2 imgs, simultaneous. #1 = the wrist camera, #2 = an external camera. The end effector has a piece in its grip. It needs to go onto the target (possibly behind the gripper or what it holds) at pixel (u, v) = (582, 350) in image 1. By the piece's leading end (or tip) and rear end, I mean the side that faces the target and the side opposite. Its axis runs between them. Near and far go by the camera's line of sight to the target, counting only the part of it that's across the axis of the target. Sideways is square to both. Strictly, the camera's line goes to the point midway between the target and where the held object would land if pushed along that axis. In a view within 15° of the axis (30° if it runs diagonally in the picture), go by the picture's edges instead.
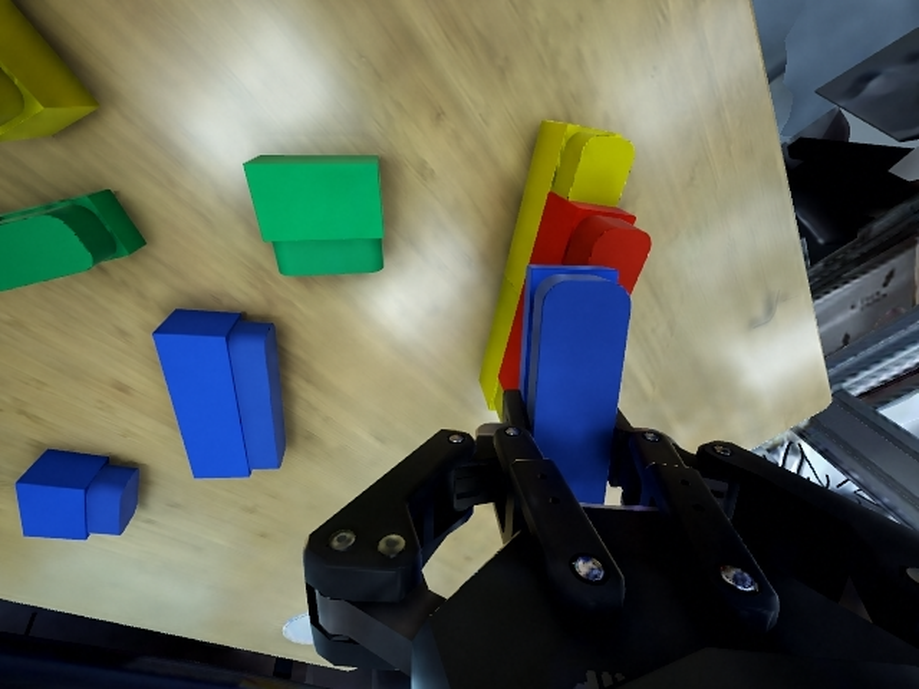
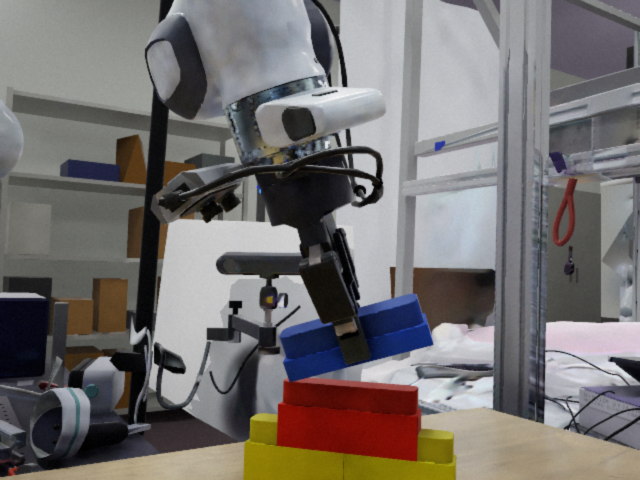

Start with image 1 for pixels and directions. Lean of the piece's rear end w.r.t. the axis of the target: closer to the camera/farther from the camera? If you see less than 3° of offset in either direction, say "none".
Closer
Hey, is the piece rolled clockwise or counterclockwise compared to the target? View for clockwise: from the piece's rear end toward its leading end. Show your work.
Across its leading end, its midline runs from (517, 406) to (587, 409)
Matched to the target, that would run from (518, 402) to (586, 413)
So it's rolled about 8° counterclockwise
So: Counterclockwise
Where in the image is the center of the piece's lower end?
(552, 407)
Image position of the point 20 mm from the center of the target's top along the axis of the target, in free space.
(600, 373)
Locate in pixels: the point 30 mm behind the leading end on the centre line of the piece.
(565, 441)
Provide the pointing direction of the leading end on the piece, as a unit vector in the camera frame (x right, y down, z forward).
[0.07, -0.27, 0.96]
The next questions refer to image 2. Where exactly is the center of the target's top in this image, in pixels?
(349, 383)
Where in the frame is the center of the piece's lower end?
(360, 357)
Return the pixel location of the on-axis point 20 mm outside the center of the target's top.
(350, 361)
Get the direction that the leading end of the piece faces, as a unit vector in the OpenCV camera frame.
[0.30, 0.94, 0.14]
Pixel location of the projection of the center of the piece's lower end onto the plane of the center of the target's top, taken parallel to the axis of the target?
(360, 389)
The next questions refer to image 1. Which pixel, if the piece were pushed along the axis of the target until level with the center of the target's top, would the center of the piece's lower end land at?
(532, 371)
